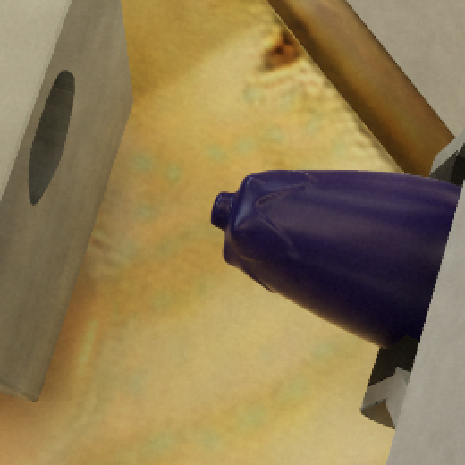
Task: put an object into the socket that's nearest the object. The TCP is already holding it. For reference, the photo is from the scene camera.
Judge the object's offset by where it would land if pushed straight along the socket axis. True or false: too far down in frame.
True
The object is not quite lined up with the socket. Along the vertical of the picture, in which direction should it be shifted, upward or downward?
Upward
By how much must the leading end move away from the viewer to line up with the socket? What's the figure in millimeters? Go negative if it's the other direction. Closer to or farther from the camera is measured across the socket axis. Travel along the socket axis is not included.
-11
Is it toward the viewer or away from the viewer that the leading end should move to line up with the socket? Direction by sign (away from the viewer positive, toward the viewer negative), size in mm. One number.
-11
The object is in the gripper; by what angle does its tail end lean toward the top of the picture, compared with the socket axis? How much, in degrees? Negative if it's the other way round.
-1
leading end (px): [212, 207]
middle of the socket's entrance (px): [51, 136]
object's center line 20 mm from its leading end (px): [309, 234]
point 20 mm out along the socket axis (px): [157, 164]
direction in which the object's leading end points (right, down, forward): [-0.96, -0.27, -0.10]
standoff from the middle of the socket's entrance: 31 mm
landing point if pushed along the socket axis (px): [56, 165]
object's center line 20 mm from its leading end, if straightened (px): [309, 232]
